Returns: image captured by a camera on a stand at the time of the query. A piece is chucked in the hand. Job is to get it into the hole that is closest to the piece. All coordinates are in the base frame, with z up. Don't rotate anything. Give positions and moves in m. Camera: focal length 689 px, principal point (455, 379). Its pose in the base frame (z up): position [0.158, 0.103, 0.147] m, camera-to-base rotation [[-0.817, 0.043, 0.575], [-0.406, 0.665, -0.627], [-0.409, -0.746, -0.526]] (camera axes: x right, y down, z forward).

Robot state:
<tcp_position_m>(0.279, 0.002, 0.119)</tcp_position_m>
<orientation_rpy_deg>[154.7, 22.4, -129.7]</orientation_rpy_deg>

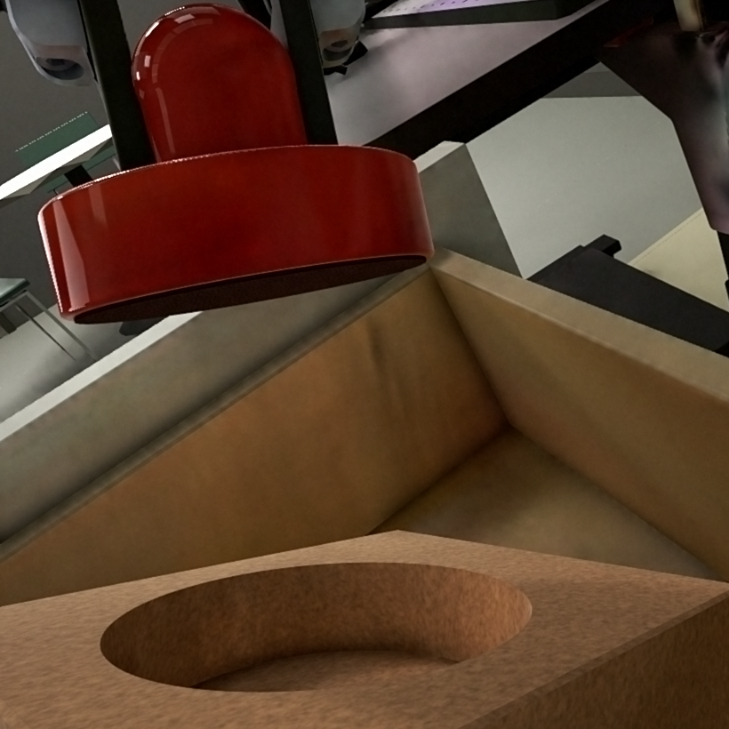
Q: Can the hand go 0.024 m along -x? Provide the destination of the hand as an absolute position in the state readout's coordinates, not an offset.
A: (0.255, 0.002, 0.119)

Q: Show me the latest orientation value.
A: [154.7, 22.4, -129.7]

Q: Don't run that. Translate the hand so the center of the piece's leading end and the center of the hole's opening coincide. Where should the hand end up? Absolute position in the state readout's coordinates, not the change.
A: (0.258, 0.046, 0.075)
